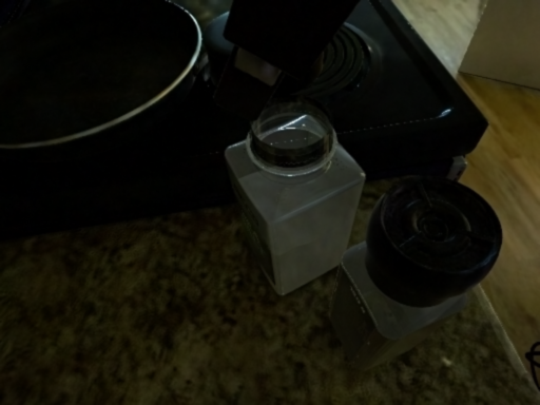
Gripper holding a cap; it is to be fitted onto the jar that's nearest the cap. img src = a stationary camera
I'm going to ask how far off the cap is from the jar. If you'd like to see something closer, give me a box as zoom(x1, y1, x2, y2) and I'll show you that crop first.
zoom(180, 0, 400, 220)
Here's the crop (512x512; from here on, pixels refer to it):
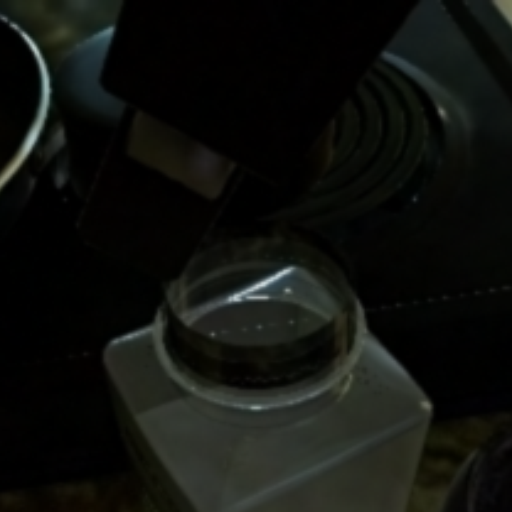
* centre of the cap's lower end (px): (200, 157)
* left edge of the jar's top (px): (158, 285)
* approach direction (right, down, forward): [0.07, 0.57, 0.82]
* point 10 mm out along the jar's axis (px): (256, 246)
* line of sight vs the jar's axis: 48.9 degrees
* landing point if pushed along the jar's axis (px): (211, 286)

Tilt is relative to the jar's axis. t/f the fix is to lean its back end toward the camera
true

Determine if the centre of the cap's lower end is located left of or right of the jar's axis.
left
